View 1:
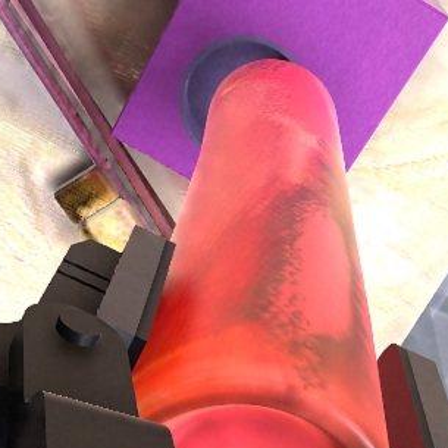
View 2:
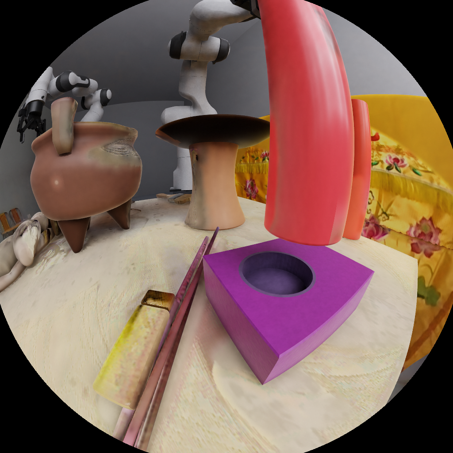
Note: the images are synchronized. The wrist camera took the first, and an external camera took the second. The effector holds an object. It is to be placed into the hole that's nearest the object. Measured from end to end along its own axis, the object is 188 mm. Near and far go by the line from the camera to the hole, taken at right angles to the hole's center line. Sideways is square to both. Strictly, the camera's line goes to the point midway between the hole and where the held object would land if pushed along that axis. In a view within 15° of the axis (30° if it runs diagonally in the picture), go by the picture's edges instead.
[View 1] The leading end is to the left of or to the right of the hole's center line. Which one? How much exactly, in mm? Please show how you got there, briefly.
Leading end at [272, 123], hole at [245, 103]
Gap along the axis ≈ 24.0 mm
Pushed straight in, it lands at [274, 101]
Its miss has a component of 29.1 px to the right
Scale that way ≈ 3.24 px/mm
Offset = 29.1 / 3.24 = 9.0 mm
Answer: 9.0 mm right
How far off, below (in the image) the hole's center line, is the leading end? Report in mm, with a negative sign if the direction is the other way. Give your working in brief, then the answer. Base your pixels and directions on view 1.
Leading end at [272, 123], hole at [245, 103]
Gap along the axis ≈ 24.0 mm
Pushed straight in, it lands at [274, 101]
Its miss has a component of 2.8 px toward the top of the picture
Scale that way ≈ 3.23 px/mm
Offset = 2.8 / 3.23 = 0.9 mm
Answer: -0.9
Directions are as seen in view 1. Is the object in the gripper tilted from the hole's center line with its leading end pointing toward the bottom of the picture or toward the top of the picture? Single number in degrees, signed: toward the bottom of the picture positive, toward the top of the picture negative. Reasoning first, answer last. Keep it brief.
Leading end at [272, 123]
50 mm back along its center line: [265, 176]
If it were straight, that would be at [266, 180]
The difference has a component of 4.2 px toward the top of the picture
At about 3.96 px/mm, that's 4.2 / 3.96 = 1.1 mm
Its rear end leans asin(1.1 / 50) = 1° that way, so its leading end points toward the bottom of the picture
Answer: 1
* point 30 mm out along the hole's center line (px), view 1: [239, 131]
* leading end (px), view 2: [303, 229]
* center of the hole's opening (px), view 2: [277, 269]
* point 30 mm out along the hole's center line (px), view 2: [285, 214]
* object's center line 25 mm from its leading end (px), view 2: [308, 174]
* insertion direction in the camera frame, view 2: [0.00, 0.94, 0.34]
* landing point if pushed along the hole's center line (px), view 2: [294, 273]
